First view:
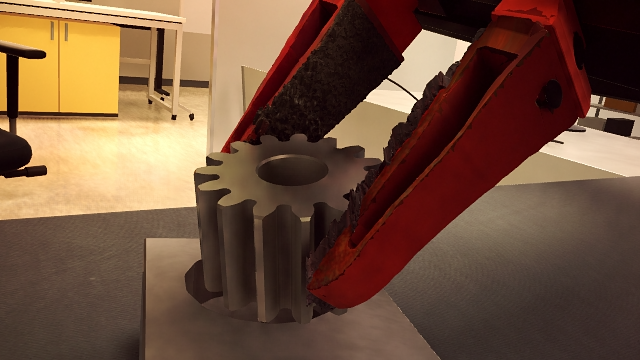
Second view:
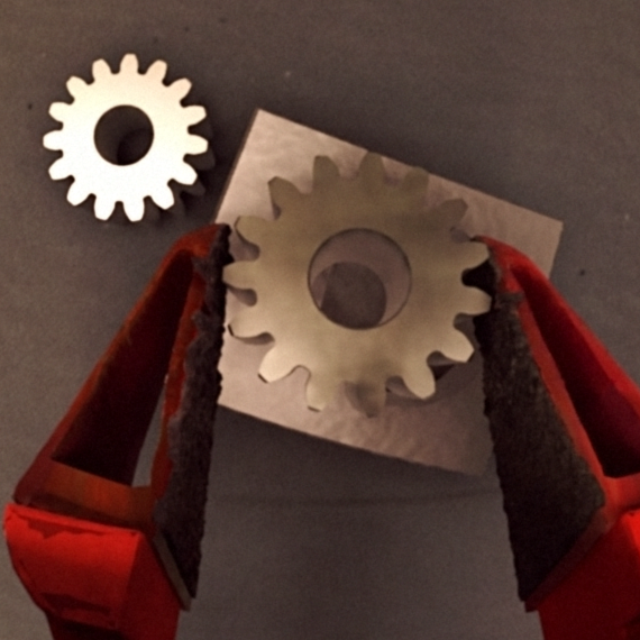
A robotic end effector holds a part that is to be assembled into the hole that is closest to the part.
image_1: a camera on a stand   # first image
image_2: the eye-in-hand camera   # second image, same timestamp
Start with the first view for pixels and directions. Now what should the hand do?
Tilt the part's rear end 6° right and 11° away from the camera, pivoting on its leading end. Shift the part 6.5 mm left and 17.4 mm away from the camera. Then push it straight in.
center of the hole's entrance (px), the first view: (265, 281)
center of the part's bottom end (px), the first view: (292, 265)
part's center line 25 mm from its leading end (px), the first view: (292, 171)
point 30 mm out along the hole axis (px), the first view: (276, 177)
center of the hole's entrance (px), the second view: (416, 314)
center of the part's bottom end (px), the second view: (347, 300)
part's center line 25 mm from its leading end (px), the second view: (360, 278)
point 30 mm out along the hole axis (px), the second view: (465, 328)
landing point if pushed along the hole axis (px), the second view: (336, 295)
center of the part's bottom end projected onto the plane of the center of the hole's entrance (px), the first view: (286, 316)
